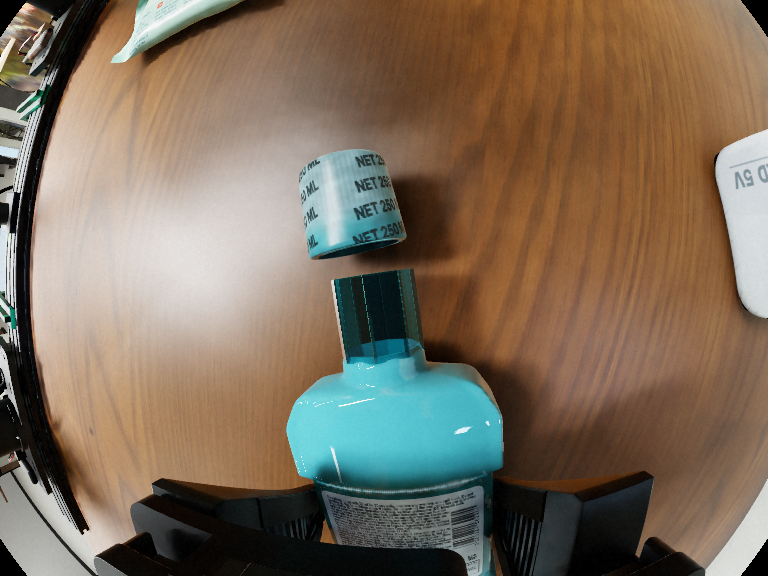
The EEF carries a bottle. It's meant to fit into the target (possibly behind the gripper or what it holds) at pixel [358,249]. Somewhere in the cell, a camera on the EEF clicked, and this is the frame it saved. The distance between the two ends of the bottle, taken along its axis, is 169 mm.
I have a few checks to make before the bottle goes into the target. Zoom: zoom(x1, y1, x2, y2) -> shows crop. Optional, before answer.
zoom(150, 160, 540, 550)
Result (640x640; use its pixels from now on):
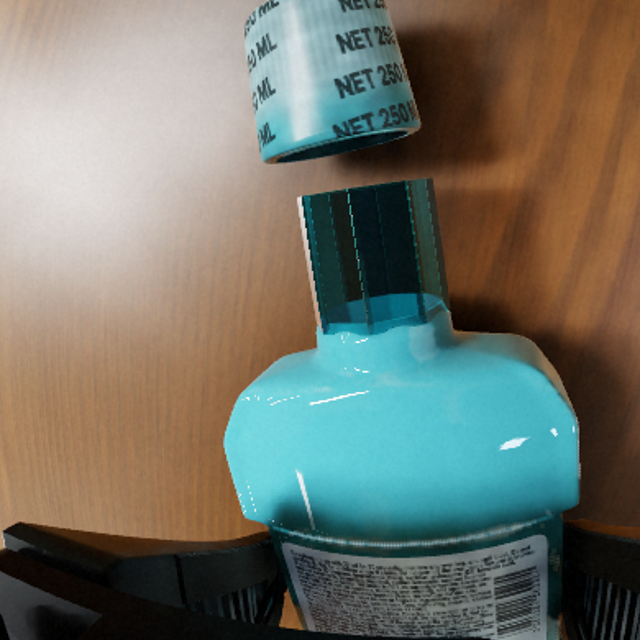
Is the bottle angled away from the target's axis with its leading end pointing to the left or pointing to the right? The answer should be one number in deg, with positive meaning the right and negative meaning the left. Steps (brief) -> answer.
Leading end at [363, 187]
50 mm back along its center line: [398, 423]
If it were straight, that would be at [415, 419]
The difference has a component of 16.7 px to the left
At about 4.72 px/mm, that's 16.7 / 4.72 = 3.5 mm
Its tail end leans asin(3.5 / 50) = 4° that way, so its leading end points to the right
Final answer: 4
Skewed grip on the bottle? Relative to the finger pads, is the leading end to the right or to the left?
Left
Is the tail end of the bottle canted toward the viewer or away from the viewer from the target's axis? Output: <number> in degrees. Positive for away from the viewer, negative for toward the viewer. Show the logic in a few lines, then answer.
If it were straight, the bottle would be seen about 89° from end-on
It's seen about 89° from end-on
Its tail end leans 89 - 89 = 0°
Final answer: 0
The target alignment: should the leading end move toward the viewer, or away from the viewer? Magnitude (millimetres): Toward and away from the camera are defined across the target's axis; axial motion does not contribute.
Can't tell exactly from this view: somewhere between 9.0 mm toward and 5.0 mm away. I'd look again from closer, or from another side.
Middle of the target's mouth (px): [342, 146]
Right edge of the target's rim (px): [408, 132]
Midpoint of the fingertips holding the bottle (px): [420, 556]
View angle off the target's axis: 84 degrees
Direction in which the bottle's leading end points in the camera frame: [-0.15, -0.99, -0.03]
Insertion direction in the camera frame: [-0.21, -0.98, -0.04]
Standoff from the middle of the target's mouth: 9.0 mm
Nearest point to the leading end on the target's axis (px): [351, 190]
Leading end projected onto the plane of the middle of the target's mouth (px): [353, 143]
